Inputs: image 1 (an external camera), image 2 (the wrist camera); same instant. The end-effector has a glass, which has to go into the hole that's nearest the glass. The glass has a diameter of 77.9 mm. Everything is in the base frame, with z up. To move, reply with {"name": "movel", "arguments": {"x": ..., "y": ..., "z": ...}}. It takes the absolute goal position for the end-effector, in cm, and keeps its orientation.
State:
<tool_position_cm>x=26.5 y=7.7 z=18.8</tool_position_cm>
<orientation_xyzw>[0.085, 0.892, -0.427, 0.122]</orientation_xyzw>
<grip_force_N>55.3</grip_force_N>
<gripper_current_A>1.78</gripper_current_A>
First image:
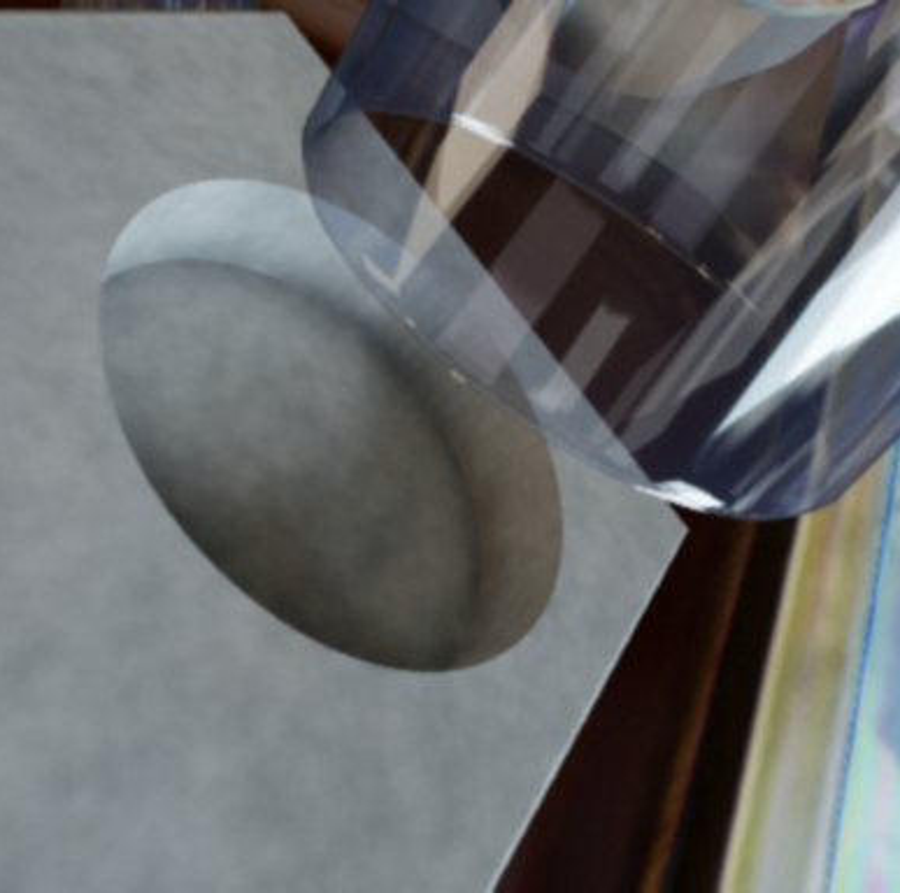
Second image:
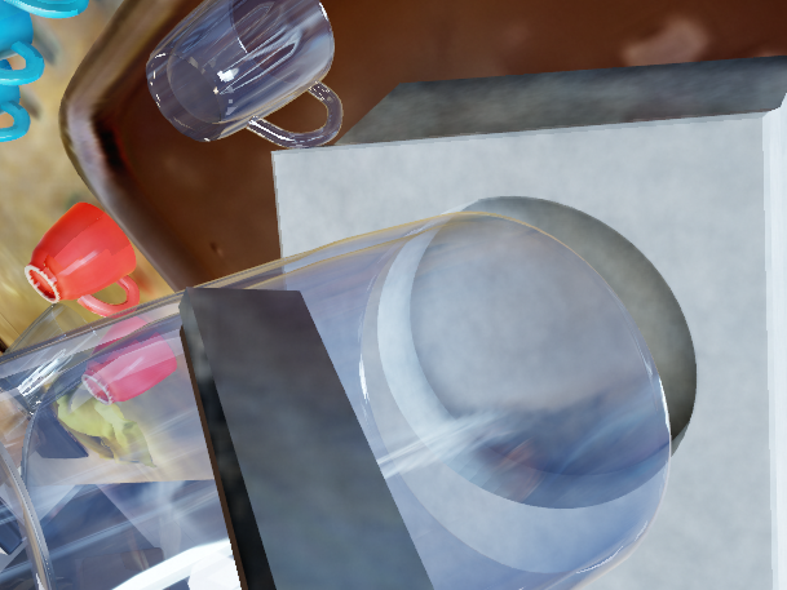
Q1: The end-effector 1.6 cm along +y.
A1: {"name": "movel", "arguments": {"x": 26.5, "y": 9.3, "z": 18.8}}

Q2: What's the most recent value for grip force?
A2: 55.3 N
